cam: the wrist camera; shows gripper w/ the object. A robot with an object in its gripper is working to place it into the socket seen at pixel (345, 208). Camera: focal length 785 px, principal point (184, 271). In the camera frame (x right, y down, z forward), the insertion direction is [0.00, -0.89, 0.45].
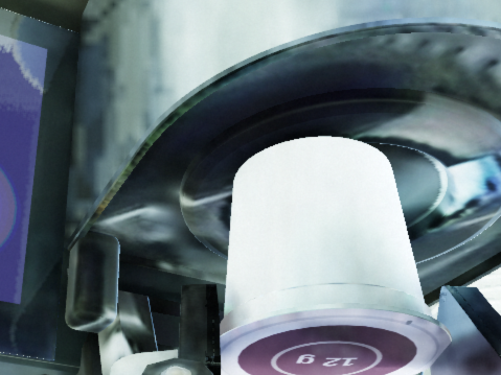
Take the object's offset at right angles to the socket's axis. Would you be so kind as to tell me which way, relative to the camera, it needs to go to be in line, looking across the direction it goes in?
Away from the camera
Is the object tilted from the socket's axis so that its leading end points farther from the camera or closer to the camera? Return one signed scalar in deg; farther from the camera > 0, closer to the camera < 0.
-1
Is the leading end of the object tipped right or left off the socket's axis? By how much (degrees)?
0°
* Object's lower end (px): (311, 179)
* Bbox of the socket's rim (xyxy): [239, 145, 456, 257]
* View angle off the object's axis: 58°
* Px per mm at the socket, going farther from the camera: 2.0
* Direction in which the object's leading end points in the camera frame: [0.00, -0.90, 0.44]
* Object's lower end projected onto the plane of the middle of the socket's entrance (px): (310, 170)
